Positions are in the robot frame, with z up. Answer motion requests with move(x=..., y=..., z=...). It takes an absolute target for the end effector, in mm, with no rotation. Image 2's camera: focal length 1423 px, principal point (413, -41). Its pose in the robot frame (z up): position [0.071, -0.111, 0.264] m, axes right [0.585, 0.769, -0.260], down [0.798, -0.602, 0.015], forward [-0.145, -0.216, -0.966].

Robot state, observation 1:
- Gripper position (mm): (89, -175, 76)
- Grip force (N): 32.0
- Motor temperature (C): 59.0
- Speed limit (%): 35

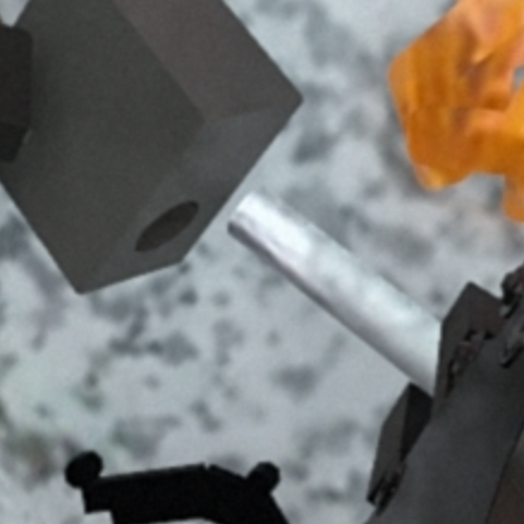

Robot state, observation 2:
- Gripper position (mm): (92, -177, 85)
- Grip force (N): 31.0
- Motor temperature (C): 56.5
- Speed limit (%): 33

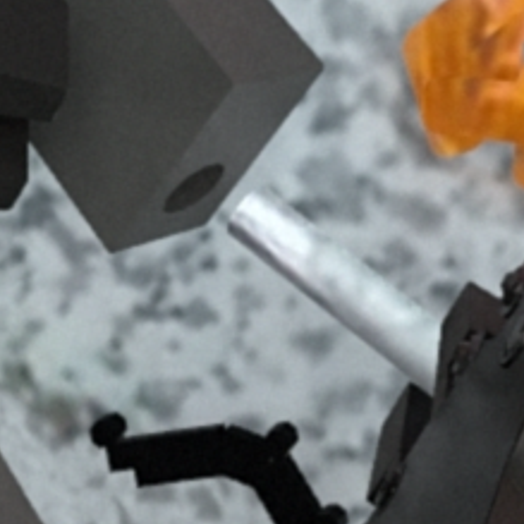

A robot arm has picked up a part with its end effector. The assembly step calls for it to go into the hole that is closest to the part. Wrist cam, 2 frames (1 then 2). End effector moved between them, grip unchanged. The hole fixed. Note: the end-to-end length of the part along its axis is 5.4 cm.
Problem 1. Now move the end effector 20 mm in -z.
move(x=92, y=-177, z=65)
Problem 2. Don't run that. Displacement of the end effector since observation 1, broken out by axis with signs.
(3, -2, 9)
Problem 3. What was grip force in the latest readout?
31.0 N
